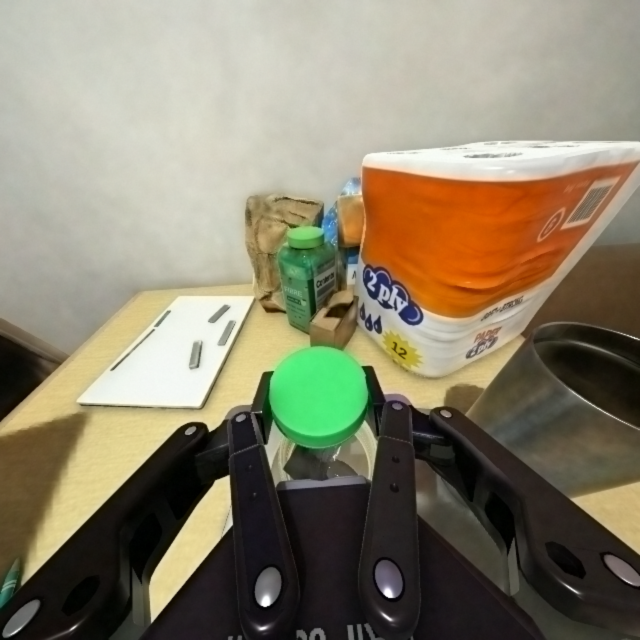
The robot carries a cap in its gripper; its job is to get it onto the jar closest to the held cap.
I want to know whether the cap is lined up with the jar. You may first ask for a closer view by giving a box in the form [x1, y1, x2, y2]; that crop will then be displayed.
[190, 300, 450, 560]
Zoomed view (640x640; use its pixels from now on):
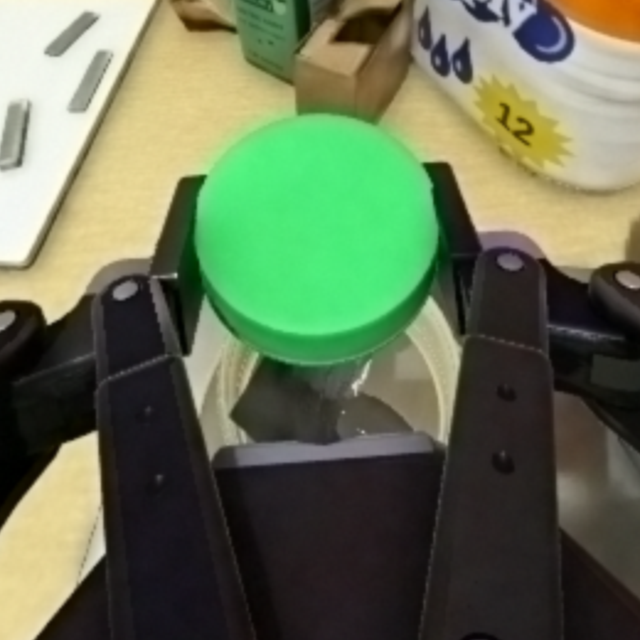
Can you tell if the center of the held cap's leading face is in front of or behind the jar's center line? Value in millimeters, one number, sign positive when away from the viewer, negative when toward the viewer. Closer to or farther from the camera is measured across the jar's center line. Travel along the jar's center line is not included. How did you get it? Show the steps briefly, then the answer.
Leading end at (317, 234), jar at (340, 361)
Gap along the axis ≈ 5.0 mm
Pushed straight on, it lands at (318, 245)
Its miss has a component of 116.4 px away from the viewer
Scale that way ≈ 4.27 px/mm
Offset = 116.4 / 4.27 = 27.3 mm
=> 27.3
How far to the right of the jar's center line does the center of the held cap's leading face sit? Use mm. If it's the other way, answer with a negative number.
-3.7
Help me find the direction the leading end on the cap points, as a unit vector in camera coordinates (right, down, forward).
[0.03, 0.76, 0.65]
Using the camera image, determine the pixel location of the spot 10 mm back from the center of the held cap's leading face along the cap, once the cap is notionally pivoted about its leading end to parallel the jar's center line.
(316, 212)
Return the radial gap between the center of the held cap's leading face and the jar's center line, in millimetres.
27.5 mm
